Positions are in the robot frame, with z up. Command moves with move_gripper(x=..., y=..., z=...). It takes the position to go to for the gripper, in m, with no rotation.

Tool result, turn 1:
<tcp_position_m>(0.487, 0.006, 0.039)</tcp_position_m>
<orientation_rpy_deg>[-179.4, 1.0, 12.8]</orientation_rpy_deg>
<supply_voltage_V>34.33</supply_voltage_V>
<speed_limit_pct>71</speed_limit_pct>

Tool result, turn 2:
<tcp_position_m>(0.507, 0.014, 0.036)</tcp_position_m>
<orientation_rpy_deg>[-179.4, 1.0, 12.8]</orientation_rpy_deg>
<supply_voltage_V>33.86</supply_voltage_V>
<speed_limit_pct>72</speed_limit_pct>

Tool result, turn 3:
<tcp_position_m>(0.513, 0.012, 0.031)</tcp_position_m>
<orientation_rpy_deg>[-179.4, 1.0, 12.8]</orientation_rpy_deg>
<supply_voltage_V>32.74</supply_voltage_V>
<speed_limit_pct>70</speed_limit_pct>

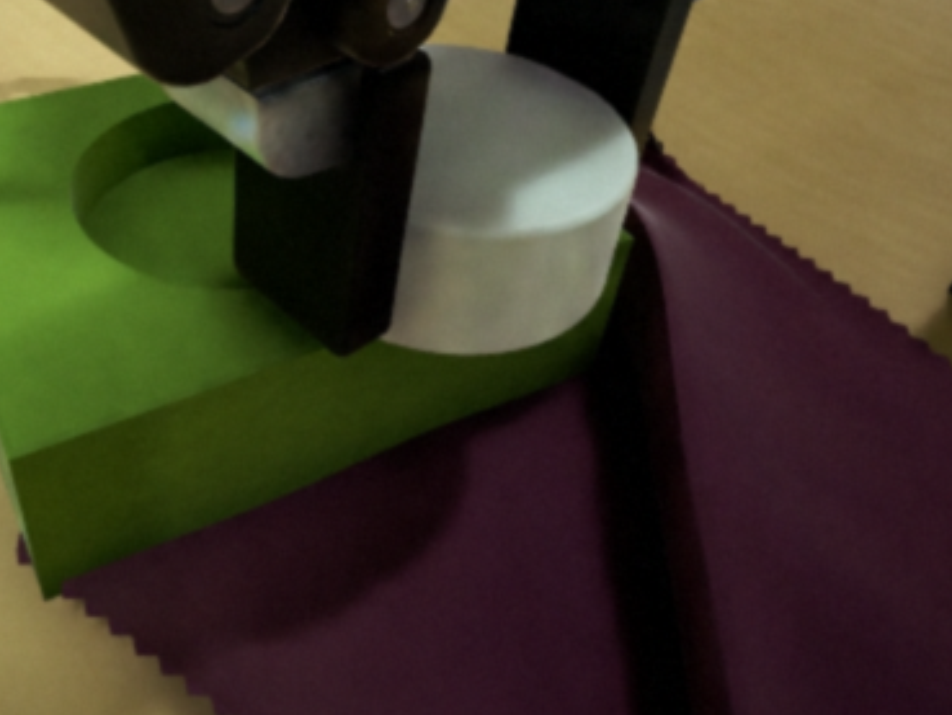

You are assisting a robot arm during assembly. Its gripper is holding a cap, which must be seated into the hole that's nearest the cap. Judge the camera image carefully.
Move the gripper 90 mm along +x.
move_gripper(x=0.603, y=0.012, z=0.031)
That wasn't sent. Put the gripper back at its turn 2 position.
move_gripper(x=0.507, y=0.014, z=0.036)
